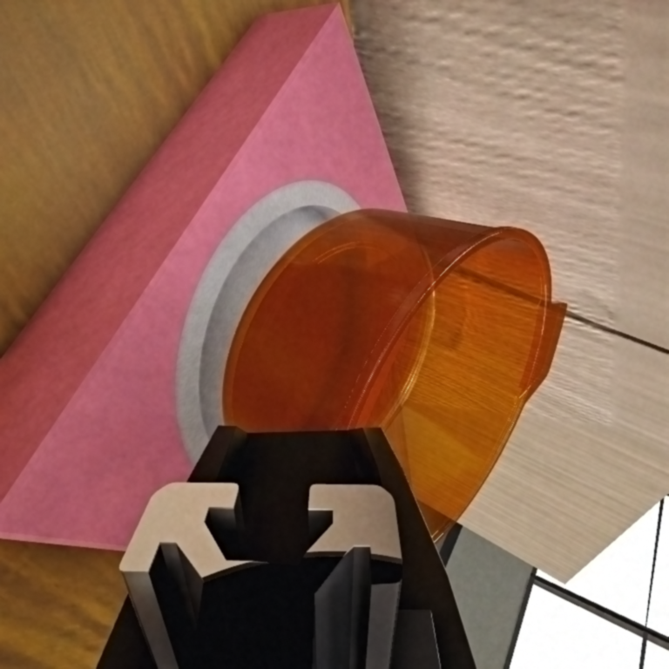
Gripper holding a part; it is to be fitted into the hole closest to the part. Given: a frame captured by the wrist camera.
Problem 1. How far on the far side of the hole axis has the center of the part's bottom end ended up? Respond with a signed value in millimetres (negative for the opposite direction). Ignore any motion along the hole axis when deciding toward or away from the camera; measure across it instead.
-7
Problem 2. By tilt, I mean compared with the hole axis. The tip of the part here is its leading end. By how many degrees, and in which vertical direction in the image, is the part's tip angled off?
8.3° up
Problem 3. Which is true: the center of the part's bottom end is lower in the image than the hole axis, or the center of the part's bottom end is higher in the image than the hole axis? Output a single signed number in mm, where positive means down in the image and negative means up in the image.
-1
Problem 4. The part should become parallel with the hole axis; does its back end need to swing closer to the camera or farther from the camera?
farther
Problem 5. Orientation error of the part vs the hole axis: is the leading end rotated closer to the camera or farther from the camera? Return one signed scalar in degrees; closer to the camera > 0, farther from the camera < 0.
-8.7
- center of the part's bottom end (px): (342, 353)
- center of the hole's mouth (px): (306, 345)
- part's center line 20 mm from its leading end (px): (398, 382)
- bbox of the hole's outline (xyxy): [199, 205, 372, 476]
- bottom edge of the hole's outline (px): (265, 476)
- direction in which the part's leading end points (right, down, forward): [-0.70, -0.34, 0.63]
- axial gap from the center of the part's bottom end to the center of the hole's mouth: 17 mm
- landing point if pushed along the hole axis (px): (295, 339)
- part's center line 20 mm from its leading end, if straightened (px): (407, 373)
